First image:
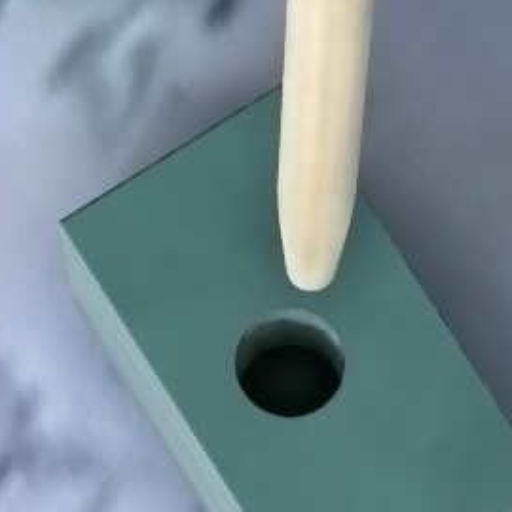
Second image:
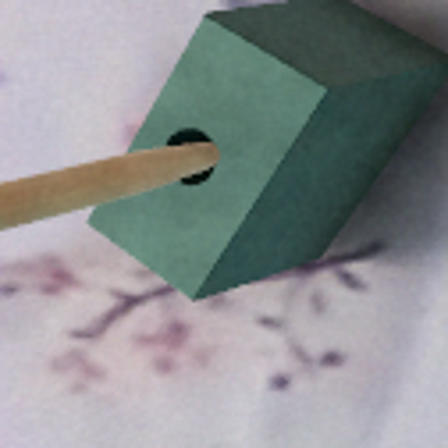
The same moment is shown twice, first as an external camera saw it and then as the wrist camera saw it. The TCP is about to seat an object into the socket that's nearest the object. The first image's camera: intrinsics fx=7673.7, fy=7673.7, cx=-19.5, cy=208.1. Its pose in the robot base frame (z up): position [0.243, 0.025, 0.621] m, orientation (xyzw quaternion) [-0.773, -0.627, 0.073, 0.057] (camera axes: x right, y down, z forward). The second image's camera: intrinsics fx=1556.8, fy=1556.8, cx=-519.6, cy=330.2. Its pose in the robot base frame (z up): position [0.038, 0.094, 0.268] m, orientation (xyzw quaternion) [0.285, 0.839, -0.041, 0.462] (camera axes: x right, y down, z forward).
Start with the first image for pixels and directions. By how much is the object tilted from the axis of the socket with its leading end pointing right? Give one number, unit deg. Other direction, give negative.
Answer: -1
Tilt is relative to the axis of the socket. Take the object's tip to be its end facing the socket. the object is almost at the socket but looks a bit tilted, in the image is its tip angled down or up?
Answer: its tip is angled down.
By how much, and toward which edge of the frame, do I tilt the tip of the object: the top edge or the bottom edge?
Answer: 4° toward the top edge
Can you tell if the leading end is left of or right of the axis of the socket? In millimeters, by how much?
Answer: 2 mm right
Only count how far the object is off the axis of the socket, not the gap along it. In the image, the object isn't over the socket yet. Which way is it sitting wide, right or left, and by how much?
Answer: Right, 2 mm
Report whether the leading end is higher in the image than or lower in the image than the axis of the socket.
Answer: higher
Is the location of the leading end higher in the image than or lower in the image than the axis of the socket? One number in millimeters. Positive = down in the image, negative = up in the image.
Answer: -6
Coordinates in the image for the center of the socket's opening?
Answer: [289, 362]
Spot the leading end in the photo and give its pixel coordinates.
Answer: [310, 269]
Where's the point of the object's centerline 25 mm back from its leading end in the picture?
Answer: [317, 185]
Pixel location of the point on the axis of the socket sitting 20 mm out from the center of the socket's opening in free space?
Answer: [289, 318]
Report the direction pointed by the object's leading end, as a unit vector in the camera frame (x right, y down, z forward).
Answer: [0.02, 0.25, 0.97]
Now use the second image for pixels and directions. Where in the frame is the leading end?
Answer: [209, 154]
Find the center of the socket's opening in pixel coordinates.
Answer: [189, 157]
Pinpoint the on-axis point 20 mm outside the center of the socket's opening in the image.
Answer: [111, 176]
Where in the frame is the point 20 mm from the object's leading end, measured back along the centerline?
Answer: [139, 172]
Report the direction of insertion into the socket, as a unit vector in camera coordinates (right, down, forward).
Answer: [0.80, -0.19, 0.57]
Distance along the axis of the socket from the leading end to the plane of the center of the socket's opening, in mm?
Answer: 6 mm
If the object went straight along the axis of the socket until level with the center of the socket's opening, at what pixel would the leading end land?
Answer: [231, 149]
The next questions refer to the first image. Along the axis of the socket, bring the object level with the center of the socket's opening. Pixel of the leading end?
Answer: [310, 283]
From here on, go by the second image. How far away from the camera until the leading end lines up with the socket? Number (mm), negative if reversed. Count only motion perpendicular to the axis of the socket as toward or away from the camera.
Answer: 6
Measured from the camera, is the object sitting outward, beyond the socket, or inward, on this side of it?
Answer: Inward
